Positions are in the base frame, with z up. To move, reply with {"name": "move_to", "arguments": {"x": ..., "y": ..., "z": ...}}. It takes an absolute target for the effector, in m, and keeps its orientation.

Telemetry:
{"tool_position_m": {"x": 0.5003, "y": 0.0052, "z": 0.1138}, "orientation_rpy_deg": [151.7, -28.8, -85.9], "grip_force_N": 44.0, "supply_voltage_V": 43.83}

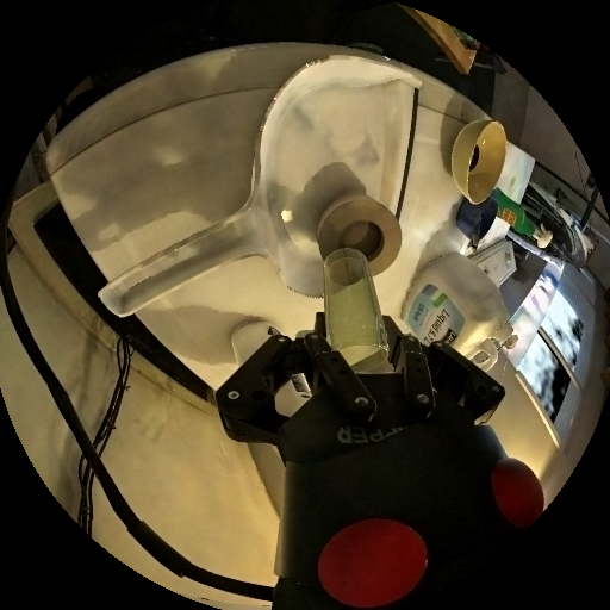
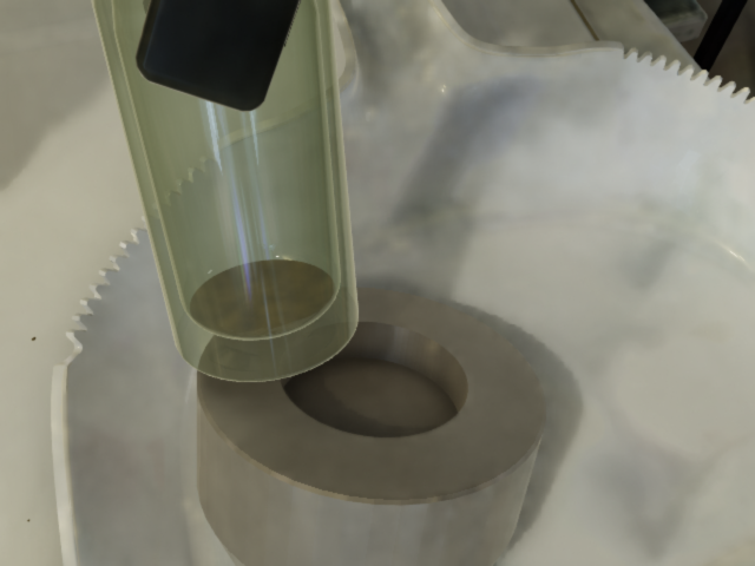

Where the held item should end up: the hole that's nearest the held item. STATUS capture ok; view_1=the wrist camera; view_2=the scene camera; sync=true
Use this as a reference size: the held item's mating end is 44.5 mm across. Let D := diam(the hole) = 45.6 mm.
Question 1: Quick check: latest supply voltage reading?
43.83 V
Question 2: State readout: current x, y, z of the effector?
{"x": 0.5003, "y": 0.0052, "z": 0.1138}
